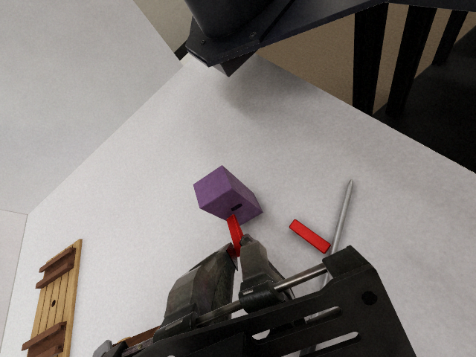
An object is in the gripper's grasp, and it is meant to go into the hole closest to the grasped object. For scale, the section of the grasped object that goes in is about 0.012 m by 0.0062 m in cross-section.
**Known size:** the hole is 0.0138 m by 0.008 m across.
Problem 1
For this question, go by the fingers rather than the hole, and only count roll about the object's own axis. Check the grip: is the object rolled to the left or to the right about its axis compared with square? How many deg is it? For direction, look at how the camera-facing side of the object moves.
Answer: Hard to tell from this view: probably between 38.0 deg left and 3.0 deg right. A closer look or another angle would help.
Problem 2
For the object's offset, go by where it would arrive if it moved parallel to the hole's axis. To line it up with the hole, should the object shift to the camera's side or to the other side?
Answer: the camera's side
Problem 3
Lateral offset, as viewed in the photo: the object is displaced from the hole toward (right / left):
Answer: Left
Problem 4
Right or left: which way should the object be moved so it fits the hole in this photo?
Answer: right
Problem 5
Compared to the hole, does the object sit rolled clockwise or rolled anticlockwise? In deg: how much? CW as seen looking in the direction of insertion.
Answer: Hard to tell from this view: probably between 0.0 deg and 41.0 deg anticlockwise. I'd look again from closer, or from another side.
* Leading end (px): [230, 216]
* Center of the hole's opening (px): [236, 207]
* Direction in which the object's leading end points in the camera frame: [-0.33, -0.76, 0.56]
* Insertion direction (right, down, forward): [-0.34, -0.75, 0.57]
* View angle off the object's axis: 65.0 deg
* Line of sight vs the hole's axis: 62.7 deg
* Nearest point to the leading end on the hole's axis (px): [237, 209]
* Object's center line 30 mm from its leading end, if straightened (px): [240, 242]
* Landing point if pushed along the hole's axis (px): [229, 214]
